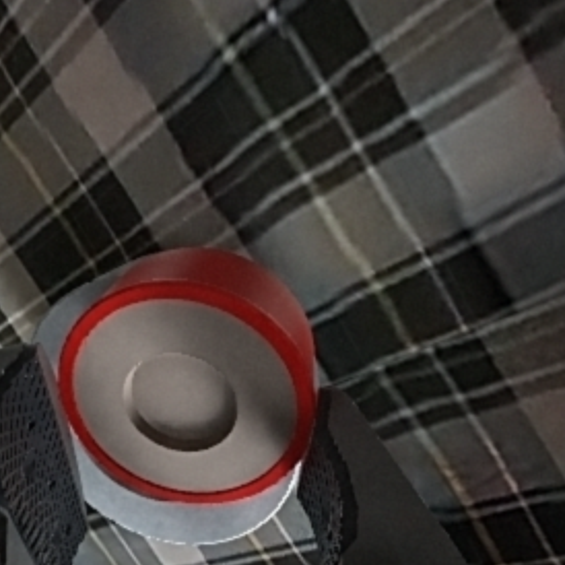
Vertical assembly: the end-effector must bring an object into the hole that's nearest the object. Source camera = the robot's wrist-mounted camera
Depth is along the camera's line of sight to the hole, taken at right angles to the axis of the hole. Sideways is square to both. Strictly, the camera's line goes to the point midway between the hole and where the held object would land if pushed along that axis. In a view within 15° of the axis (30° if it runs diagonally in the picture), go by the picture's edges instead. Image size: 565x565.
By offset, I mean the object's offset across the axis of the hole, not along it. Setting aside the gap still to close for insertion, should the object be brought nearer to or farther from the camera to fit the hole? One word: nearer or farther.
farther

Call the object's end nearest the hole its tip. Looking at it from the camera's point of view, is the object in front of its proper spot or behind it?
front

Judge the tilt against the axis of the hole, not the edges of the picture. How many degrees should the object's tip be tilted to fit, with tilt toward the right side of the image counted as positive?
10°

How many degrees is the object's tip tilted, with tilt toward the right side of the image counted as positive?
-10°

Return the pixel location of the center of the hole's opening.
(146, 423)

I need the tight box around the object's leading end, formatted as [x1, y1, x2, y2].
[100, 245, 312, 437]

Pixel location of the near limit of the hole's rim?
(200, 363)

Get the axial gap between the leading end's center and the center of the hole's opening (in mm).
4.4 mm

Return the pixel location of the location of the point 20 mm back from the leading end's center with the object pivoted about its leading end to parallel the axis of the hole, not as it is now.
(169, 385)

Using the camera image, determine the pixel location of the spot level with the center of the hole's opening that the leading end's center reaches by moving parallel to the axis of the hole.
(206, 344)
